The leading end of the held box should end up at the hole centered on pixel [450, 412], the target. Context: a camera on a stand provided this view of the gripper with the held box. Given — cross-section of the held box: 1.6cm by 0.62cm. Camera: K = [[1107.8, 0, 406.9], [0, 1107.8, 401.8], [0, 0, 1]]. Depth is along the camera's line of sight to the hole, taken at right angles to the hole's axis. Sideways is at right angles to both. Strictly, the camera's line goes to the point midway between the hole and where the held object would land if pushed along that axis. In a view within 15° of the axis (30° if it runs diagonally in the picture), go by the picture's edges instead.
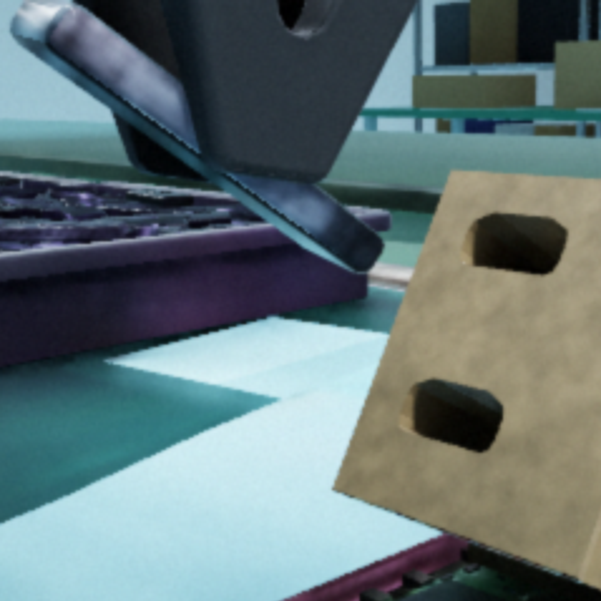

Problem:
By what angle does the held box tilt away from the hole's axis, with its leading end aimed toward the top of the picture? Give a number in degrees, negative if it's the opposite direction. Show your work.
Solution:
Leading end at (349, 248)
30 mm back along its center line: (160, 108)
If it were straight, that would be at (166, 132)
The difference has a component of 20.1 px toward the top of the picture
At about 9.31 px/mm, that's 20.1 / 9.31 = 2.2 mm
Its rear end leans asin(2.2 / 30) = 4° that way, so its leading end points toward the bottom of the picture
So: -4
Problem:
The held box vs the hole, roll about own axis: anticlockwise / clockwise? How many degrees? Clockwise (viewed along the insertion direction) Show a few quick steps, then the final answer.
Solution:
Across its leading end, its midline runs from (338, 266) to (361, 230)
Matched to the hole, that would run from (340, 266) to (358, 229)
So it's rolled about 12° clockwise
So: 12 degrees clockwise
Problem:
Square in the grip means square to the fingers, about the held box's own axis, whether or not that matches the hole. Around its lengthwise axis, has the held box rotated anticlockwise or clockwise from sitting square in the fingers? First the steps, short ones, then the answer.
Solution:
Across its leading end, its midline runs from (338, 266) to (361, 230)
Square in the fingers, that would run from (340, 266) to (358, 229)
So it's rolled about 13° clockwise
So: Clockwise
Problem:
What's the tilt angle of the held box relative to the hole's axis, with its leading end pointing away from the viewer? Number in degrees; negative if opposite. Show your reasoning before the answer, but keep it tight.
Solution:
Leading end at (349, 248)
30 mm back along its center line: (160, 108)
If it were straight, that would be at (166, 132)
The difference has a component of 19.5 px away from the viewer
At about 4.75 px/mm, that's 19.5 / 4.75 = 4.1 mm
Its rear end leans asin(4.1 / 30) = 8° that way, so its leading end points toward the viewer
So: -8
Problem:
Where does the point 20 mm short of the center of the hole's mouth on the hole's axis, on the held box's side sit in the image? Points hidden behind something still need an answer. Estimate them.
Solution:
(360, 366)
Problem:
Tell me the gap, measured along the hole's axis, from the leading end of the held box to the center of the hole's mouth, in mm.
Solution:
28.3
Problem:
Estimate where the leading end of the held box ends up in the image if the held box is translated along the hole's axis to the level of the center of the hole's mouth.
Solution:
(477, 328)
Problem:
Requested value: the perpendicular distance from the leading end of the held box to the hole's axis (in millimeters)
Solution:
13.0
